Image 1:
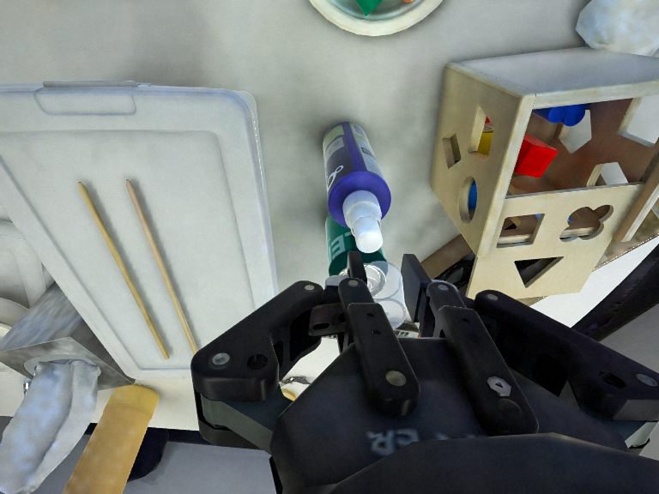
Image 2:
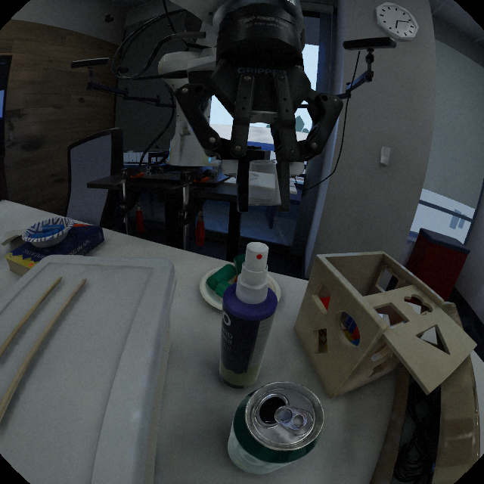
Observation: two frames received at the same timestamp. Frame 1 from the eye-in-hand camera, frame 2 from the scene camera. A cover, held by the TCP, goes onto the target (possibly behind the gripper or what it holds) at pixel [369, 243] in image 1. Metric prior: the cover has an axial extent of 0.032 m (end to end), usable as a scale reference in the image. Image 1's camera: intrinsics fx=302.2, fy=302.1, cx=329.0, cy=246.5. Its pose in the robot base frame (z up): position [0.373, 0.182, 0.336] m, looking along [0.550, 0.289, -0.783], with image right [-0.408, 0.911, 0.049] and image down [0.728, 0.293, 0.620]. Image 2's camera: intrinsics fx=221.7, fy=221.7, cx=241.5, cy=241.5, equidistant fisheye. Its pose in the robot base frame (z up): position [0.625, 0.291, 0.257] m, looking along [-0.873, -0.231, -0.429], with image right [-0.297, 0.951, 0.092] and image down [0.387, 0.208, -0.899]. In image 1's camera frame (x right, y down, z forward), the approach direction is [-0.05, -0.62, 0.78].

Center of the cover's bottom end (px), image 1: (379, 280)
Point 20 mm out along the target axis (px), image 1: (374, 263)
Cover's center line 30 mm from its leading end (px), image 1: (385, 313)
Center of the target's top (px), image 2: (257, 246)
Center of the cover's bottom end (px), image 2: (263, 204)
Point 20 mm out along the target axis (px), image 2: (261, 222)
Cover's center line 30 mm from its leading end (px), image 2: (262, 163)
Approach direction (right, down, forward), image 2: [-0.09, 0.90, 0.43]
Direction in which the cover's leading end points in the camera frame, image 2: [0.03, 0.98, 0.22]
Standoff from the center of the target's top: 34.4 mm
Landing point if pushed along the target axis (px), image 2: (257, 246)
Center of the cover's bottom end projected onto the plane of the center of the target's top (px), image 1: (369, 243)
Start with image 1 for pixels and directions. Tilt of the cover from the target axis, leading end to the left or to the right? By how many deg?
Right, 1°
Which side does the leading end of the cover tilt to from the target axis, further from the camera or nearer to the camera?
Further
